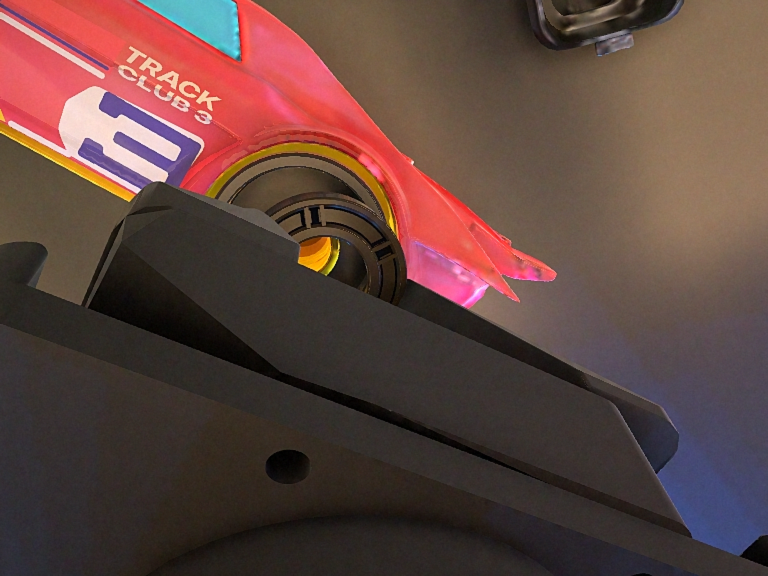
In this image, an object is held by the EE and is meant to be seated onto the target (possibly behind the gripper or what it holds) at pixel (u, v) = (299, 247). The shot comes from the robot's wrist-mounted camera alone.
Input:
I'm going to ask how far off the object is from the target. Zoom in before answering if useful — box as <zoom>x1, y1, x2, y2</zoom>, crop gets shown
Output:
<zoom>210, 130, 460, 380</zoom>
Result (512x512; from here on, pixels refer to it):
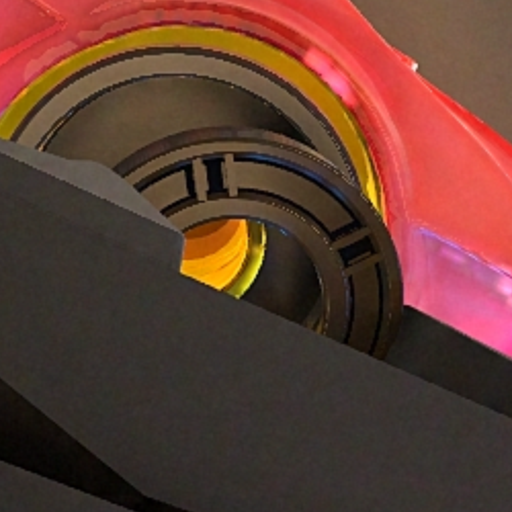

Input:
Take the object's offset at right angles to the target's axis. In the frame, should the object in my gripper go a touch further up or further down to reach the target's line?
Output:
up

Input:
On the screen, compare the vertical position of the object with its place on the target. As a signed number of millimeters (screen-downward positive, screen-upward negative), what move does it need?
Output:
-3.8 mm

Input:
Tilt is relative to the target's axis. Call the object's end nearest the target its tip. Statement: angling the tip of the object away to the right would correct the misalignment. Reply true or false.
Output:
true
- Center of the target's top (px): (183, 239)
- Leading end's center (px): (224, 289)
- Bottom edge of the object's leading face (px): (226, 442)
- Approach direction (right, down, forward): [-0.10, -0.24, 0.97]
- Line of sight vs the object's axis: 18°
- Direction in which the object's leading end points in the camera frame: [-0.20, -0.31, 0.93]
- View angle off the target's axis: 11°

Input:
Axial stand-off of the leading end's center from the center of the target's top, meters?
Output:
Hard to tell when looking along the axis: roughly 0.0080 to 0.0270 m. A look from the side would settle it.
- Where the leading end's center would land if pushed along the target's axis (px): (223, 269)
